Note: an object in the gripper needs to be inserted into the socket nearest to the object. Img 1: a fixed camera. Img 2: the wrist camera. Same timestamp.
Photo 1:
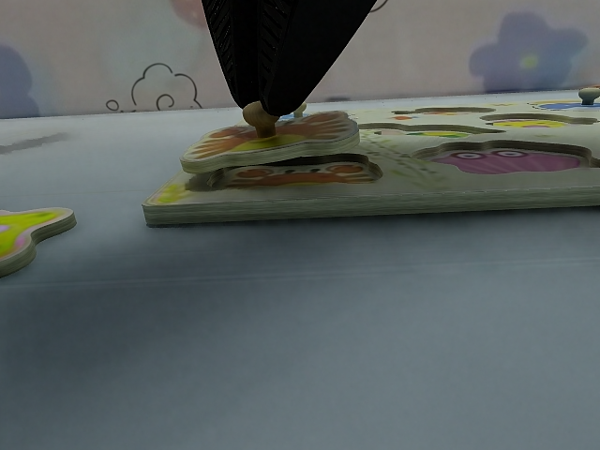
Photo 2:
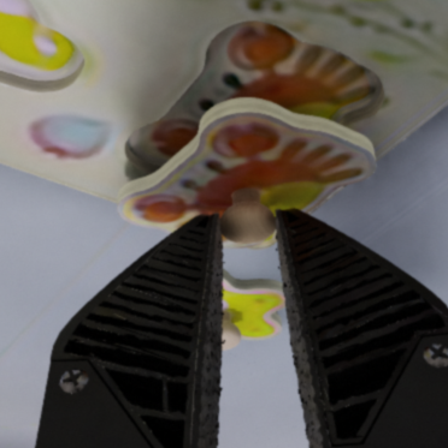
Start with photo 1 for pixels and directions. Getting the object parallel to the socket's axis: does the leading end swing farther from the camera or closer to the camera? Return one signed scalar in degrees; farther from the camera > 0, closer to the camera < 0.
-4.5

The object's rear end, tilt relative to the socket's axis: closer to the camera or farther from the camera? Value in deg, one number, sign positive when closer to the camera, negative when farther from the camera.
+4.5

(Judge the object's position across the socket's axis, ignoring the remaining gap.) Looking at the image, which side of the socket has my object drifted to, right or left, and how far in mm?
Left, 8 mm

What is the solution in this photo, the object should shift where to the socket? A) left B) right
B

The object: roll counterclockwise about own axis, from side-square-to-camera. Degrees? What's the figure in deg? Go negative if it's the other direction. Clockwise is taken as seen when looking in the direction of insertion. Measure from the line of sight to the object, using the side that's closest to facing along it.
-8.4

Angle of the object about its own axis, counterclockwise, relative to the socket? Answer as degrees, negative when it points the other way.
0.0

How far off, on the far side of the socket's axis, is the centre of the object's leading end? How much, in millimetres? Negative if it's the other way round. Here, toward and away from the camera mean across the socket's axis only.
-2

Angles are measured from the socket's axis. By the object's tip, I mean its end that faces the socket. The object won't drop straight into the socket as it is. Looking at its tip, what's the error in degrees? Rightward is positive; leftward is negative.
+6.4°
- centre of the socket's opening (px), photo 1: (295, 168)
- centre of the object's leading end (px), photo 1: (272, 143)
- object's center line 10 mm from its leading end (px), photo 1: (266, 115)
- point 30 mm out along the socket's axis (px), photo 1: (290, 80)
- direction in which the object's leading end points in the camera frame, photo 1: [0.16, 0.87, 0.46]
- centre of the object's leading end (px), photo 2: (240, 177)
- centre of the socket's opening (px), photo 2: (249, 126)
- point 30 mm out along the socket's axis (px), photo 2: (255, 229)
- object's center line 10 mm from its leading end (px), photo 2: (242, 214)
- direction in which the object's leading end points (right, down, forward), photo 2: [-0.05, -0.85, 0.52]
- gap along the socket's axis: 10 mm
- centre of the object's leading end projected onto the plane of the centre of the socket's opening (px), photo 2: (238, 146)
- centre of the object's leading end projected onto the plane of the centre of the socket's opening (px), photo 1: (274, 170)
